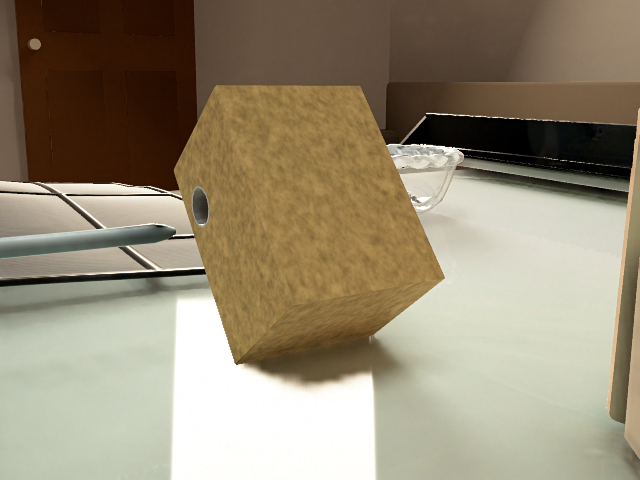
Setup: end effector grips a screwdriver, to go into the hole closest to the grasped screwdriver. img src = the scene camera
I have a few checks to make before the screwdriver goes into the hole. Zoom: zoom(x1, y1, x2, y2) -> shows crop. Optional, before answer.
zoom(90, 150, 270, 330)
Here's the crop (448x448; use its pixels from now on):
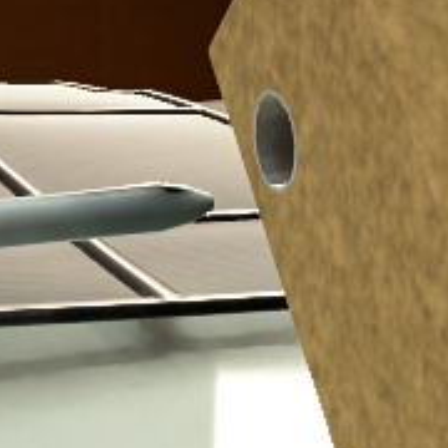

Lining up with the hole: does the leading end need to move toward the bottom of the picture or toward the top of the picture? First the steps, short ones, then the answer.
Leading end at (212, 202), hole at (274, 141)
Gap along the axis ≈ 9.0 mm
Pushed straight in, it lands at (288, 194)
Its miss has a component of 54.0 px toward the bottom of the picture
Scale that way ≈ 8.94 px/mm
Offset = 54.0 / 8.94 = 6.0 mm
Final answer: Up

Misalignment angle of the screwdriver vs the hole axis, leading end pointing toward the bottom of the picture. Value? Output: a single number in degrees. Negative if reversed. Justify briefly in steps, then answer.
Leading end at (212, 202)
10 mm back along its center line: (122, 210)
If it were straight, that would be at (123, 211)
The difference has a component of 1.1 px toward the top of the picture
At about 9.43 px/mm, that's 1.1 / 9.43 = 0.1 mm
Its back end leans asin(0.1 / 10) = 1° that way, so its leading end points toward the bottom of the picture
Final answer: 1

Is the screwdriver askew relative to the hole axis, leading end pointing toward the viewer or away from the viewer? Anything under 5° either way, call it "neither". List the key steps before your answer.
Leading end at (212, 202)
10 mm back along its center line: (122, 210)
If it were straight, that would be at (123, 211)
The difference has a component of 0.8 px away from the viewer
At about 3.06 px/mm, that's 0.8 / 3.06 = 0.3 mm
Its back end leans asin(0.3 / 10) = 2° that way, so its leading end points toward the viewer
Final answer: neither

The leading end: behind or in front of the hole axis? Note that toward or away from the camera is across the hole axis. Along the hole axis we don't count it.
In front

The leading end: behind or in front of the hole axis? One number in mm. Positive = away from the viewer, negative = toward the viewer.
-2.4
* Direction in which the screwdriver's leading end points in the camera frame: [0.86, -0.10, 0.51]
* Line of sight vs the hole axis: 67°
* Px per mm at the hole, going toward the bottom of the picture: 8.9
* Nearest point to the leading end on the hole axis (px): (198, 148)
